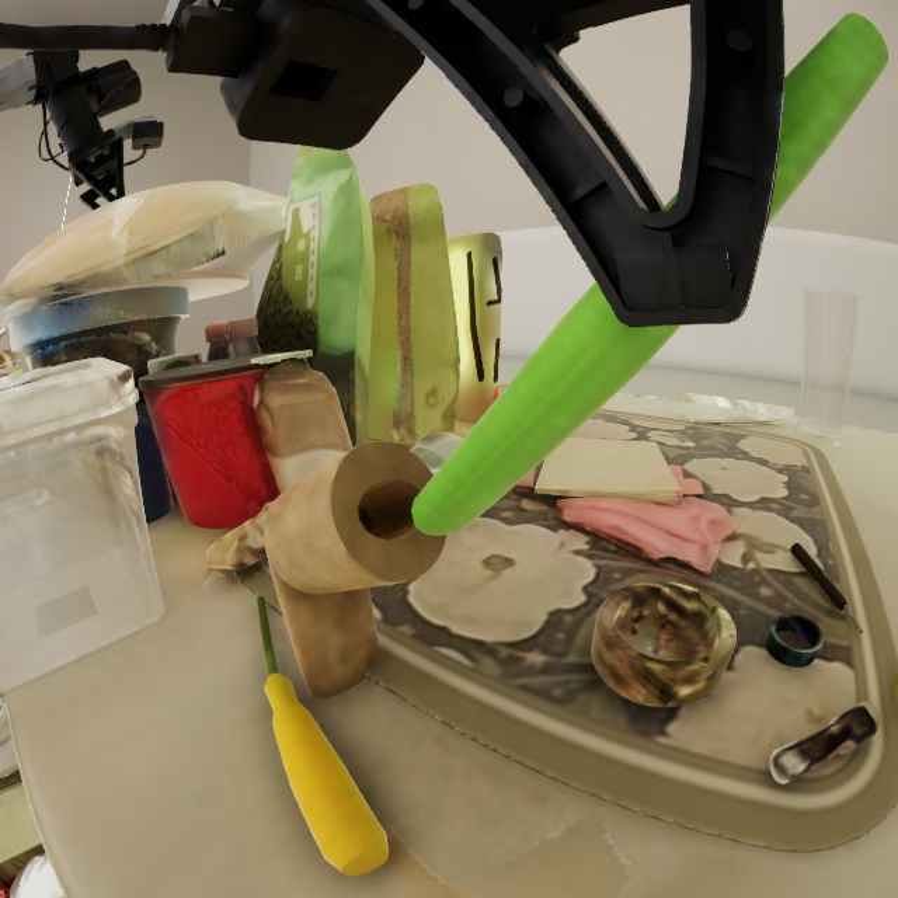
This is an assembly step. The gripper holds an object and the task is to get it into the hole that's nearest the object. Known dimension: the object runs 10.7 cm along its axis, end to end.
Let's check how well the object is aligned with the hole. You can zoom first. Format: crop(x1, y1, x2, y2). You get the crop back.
crop(200, 200, 710, 710)
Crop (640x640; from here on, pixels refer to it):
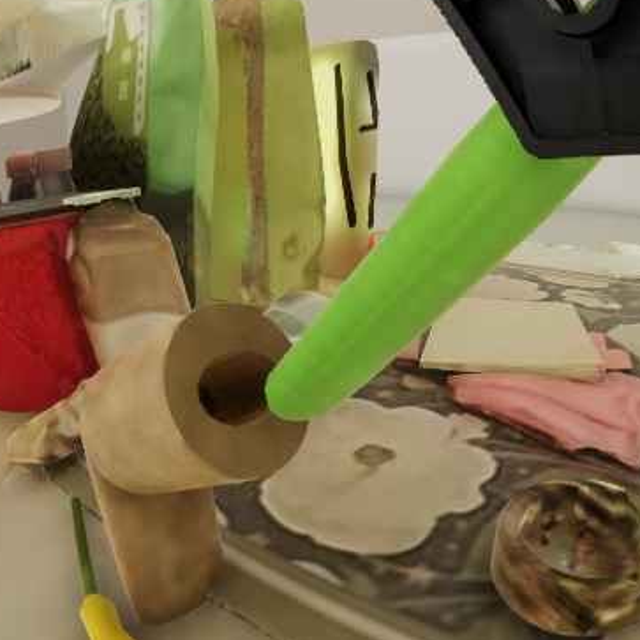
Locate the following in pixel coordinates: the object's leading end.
[297, 397]
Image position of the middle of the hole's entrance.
[243, 387]
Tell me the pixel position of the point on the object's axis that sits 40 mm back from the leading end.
[461, 227]
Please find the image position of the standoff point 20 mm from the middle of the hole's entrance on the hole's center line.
[327, 355]
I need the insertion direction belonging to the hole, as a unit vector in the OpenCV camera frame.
[-0.68, 0.32, 0.66]
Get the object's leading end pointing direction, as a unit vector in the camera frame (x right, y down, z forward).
[-0.49, 0.58, 0.65]
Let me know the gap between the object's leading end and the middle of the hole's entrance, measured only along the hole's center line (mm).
8 mm
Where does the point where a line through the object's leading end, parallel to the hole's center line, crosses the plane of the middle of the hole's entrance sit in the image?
[267, 406]
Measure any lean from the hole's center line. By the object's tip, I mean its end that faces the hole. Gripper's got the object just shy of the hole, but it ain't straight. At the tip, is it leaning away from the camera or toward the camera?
Away
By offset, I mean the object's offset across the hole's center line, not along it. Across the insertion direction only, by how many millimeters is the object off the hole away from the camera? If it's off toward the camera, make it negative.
+4 mm
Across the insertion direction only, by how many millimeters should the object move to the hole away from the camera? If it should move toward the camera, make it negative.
-4 mm
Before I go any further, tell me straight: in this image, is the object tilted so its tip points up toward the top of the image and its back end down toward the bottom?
No
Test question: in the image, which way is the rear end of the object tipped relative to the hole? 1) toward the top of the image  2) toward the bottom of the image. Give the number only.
1
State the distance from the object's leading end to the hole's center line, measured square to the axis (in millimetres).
6 mm
